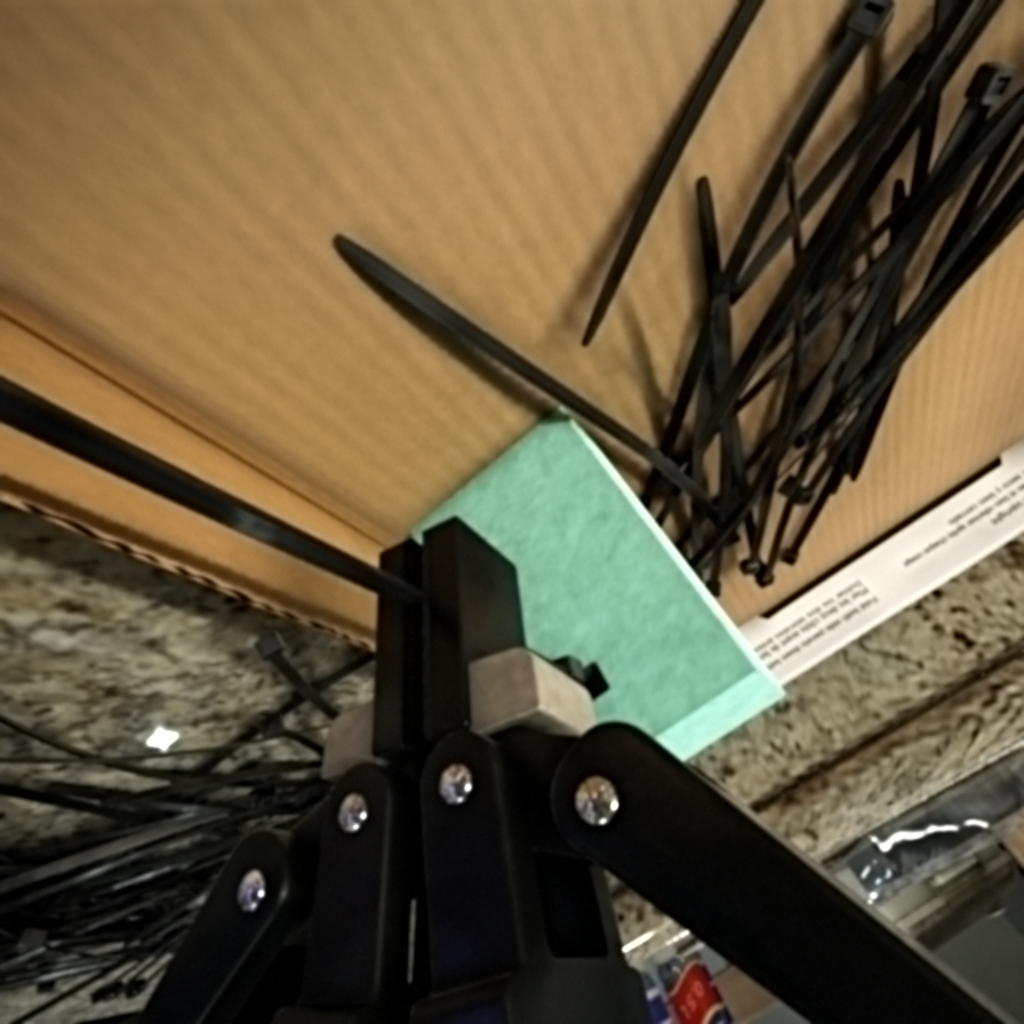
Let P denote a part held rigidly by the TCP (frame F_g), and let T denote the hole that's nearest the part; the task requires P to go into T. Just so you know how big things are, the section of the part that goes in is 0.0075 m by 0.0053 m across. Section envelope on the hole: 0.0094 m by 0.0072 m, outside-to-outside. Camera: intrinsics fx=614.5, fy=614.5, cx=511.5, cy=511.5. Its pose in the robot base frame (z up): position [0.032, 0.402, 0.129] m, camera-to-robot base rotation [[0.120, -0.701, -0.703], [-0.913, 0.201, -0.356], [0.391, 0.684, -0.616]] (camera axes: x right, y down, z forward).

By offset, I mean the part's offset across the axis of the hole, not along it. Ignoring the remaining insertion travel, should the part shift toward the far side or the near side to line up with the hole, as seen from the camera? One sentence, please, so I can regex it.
It should shift toward the near side.

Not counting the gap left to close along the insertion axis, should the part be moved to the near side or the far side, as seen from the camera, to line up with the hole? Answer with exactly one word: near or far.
near

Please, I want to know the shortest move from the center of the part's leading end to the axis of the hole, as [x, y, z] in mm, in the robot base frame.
[1.0, -1.2, 3.2]

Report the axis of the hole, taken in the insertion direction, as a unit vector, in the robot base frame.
[-0.75, -0.66, 0.00]

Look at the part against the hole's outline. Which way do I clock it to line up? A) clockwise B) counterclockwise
B

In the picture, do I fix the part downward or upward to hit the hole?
Fix it downward in the picture.

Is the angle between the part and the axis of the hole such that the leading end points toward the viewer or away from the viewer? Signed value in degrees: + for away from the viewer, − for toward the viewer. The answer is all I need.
-2.6

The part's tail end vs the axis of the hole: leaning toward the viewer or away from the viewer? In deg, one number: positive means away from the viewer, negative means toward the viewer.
2.6

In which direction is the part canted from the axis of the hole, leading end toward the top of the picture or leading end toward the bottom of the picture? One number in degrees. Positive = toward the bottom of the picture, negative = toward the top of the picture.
2.8

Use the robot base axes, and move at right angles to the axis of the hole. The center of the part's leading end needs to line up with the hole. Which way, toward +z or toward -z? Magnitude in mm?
3 mm +z

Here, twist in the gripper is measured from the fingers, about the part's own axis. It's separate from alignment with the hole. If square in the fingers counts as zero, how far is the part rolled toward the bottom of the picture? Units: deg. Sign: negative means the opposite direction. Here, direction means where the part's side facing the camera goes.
-0.4

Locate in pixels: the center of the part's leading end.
(572, 677)

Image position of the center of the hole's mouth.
(585, 686)

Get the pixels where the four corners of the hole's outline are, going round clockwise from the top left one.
(562, 684), (594, 661), (609, 688), (576, 711)

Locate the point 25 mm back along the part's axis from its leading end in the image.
(516, 647)

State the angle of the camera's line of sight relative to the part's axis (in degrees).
30.6

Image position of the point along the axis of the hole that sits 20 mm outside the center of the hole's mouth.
(544, 668)

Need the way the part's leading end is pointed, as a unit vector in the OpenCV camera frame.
[0.53, 0.44, 0.72]

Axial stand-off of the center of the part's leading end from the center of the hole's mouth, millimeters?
1 mm

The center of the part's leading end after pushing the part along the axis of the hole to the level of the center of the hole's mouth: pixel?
(574, 678)

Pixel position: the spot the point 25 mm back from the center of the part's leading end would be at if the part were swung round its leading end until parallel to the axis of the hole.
(518, 654)

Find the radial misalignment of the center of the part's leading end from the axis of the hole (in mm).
4
